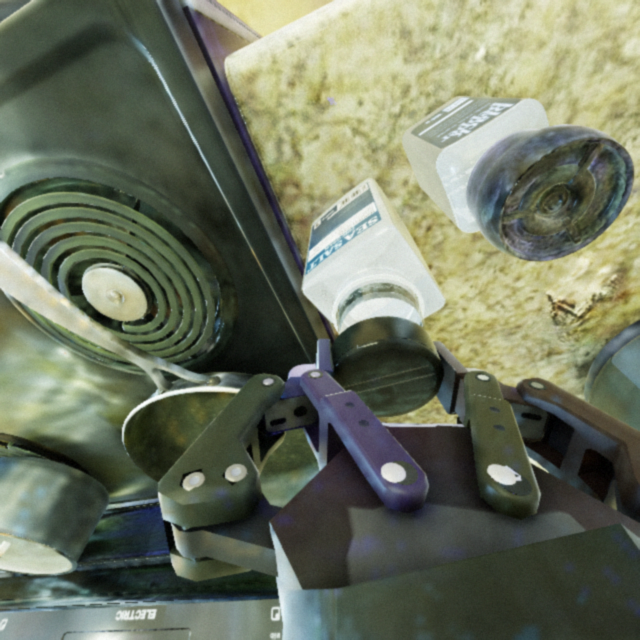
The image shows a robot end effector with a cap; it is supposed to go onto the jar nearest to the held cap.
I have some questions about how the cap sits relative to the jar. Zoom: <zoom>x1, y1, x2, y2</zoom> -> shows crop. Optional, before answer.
<zoom>290, 230, 480, 420</zoom>
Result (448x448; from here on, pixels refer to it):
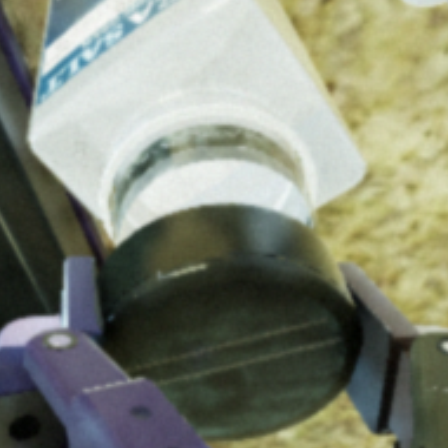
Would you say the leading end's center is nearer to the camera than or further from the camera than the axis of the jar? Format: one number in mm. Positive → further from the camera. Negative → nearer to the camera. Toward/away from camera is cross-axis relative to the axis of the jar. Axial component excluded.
2
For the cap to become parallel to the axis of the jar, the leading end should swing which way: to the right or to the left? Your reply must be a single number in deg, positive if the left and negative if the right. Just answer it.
-1
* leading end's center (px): x=213, y=298
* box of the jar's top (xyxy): [114, 154, 318, 310]
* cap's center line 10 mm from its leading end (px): x=220, y=331
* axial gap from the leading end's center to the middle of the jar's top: 18 mm
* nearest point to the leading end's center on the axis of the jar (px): x=224, y=289
